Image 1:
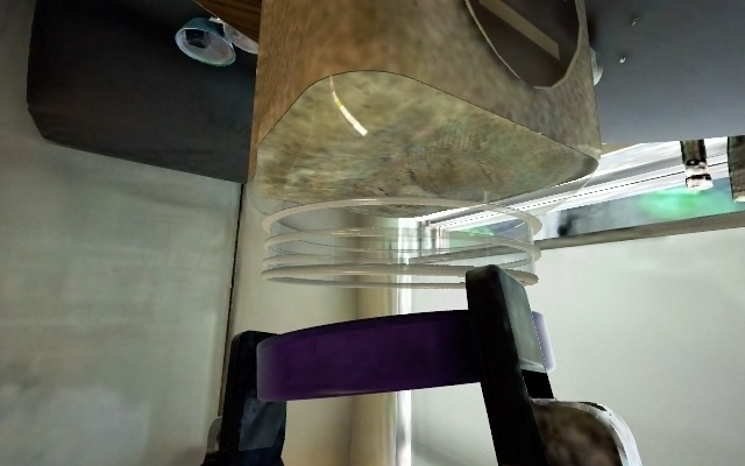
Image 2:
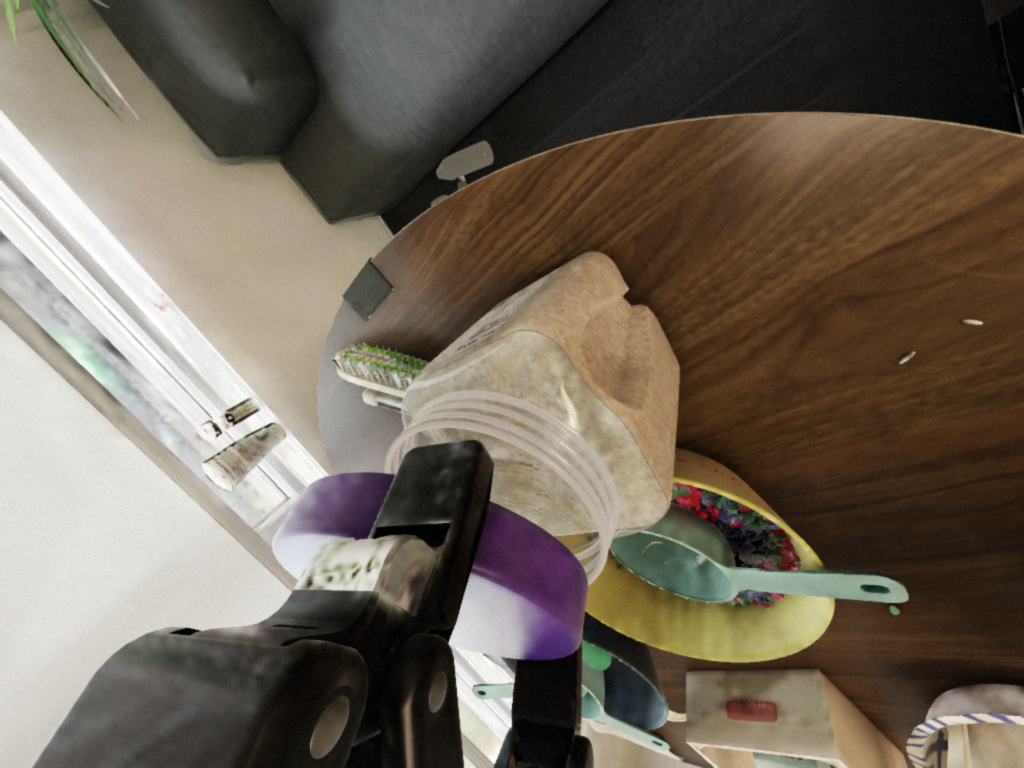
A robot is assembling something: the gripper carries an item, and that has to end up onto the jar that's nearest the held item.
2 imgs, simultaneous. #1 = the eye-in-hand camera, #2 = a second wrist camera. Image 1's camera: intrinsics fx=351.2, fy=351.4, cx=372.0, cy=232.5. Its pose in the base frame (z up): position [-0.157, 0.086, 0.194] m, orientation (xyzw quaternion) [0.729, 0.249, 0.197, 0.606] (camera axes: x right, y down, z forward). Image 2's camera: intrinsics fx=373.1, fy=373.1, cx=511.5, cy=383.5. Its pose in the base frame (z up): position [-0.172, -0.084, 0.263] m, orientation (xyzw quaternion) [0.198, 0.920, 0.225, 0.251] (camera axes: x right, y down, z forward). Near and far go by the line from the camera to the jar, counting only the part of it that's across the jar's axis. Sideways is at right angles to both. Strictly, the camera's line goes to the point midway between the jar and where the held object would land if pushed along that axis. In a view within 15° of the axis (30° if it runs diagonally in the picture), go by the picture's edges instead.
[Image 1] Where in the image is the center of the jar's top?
[396, 284]
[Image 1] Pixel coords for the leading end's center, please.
[400, 335]
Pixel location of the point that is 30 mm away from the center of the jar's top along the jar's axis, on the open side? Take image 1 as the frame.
[396, 377]
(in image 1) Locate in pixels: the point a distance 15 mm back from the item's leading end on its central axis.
[405, 381]
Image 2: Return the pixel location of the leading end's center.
[440, 554]
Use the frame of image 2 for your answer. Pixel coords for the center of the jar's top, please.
[484, 521]
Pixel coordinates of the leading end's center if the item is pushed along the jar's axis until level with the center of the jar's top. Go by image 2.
[465, 513]
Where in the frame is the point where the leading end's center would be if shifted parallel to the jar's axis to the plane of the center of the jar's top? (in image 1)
[400, 285]
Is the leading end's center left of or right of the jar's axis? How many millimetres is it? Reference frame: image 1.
right, 1.3 mm
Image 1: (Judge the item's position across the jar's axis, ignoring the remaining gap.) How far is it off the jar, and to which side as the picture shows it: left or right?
1.3 mm to the right
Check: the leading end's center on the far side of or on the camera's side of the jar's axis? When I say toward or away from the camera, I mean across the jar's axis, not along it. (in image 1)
far side
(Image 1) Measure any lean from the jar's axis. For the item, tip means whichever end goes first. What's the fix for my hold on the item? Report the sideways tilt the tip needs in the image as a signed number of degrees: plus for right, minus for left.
7°
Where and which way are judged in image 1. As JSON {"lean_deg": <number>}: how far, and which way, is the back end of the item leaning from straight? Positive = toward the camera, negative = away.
{"lean_deg": 11}
